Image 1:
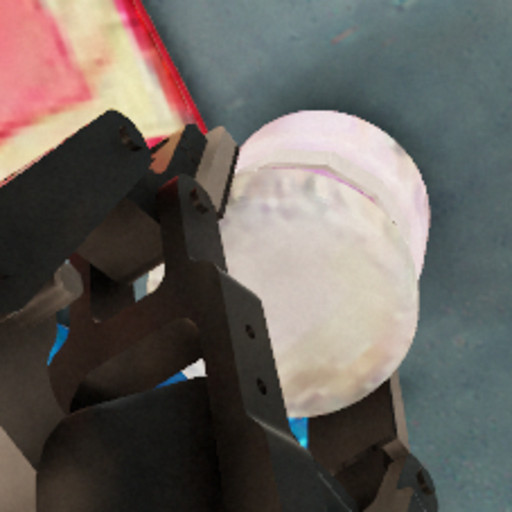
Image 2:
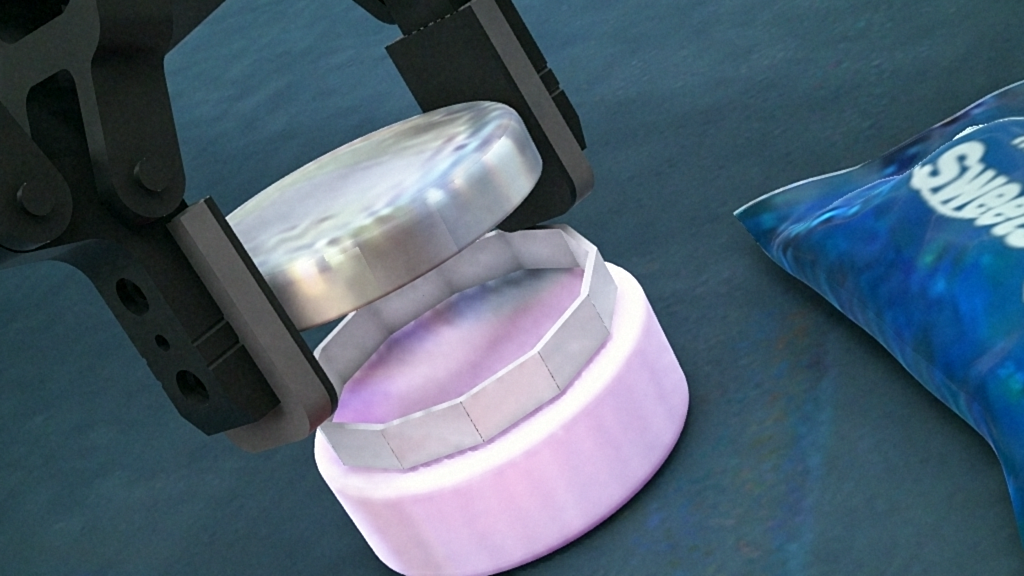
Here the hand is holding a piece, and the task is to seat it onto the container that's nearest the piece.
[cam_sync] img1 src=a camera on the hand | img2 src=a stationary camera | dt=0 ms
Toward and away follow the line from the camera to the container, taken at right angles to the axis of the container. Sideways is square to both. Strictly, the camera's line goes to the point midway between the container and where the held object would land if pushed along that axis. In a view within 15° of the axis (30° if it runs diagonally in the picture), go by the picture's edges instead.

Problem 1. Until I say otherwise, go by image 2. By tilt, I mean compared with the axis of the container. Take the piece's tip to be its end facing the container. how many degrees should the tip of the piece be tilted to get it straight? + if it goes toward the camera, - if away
-8°

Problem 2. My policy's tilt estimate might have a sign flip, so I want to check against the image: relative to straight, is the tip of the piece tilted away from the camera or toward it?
The tip is tilted toward the camera.

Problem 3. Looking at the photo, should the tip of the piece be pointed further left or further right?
It should be pointed further right.

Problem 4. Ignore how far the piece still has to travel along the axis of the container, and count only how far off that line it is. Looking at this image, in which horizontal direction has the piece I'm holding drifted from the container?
To the left.
